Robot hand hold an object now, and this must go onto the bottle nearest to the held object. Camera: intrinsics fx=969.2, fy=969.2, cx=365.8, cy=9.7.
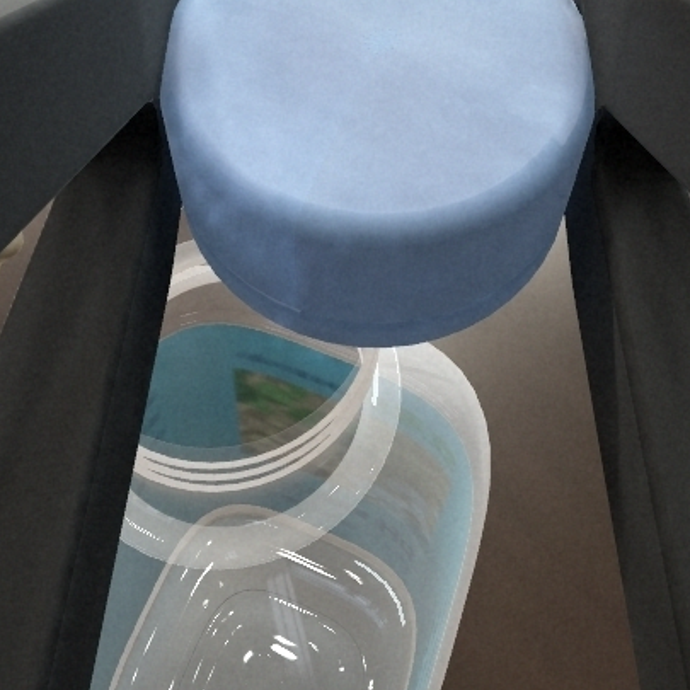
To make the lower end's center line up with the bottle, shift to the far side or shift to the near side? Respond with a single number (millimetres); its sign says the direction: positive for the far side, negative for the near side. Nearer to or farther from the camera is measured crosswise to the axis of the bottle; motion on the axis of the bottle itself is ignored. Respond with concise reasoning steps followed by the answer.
Lower end at (373, 165), bottle at (223, 295)
Gap along the axis ≈ 10.3 mm
Pushed straight on, it lands at (367, 234)
Its miss has a component of 58.3 px to the far side
Scale that way ≈ 10.41 px/mm
Offset = 58.3 / 10.41 = 5.6 mm
Final answer: -5.6
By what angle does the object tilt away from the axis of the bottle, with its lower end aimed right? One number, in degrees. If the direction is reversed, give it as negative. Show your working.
Lower end at (373, 165)
10 mm back along its center line: (376, 91)
If it were straight, that would be at (381, 85)
The difference has a component of 4.7 px left
At about 13.6 px/mm, that's 4.7 / 13.6 = 0.3 mm
Its rear end leans asin(0.3 / 10) = 2° that way, so its lower end points right
Final answer: +2
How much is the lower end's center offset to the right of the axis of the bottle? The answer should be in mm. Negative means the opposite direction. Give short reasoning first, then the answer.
Lower end at (373, 165), bottle at (223, 295)
Gap along the axis ≈ 10.3 mm
Pushed straight on, it lands at (367, 234)
Its miss has a component of 144.0 px right
Scale that way ≈ 11.68 px/mm
Offset = 144.0 / 11.68 = 12.3 mm
Final answer: +12.3
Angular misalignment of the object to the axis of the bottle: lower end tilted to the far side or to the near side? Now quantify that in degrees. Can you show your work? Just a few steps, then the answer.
If it were straight, the object would be seen about 36° from end-on
It's seen about 33° from end-on
Its rear end leans 36 - 33 = 3° to the near side, so its lower end points to the far side
Final answer: 3° to the far side
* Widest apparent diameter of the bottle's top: 332 px
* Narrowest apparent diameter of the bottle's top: 293 px
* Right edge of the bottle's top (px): (384, 292)
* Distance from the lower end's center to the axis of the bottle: 13.5 mm
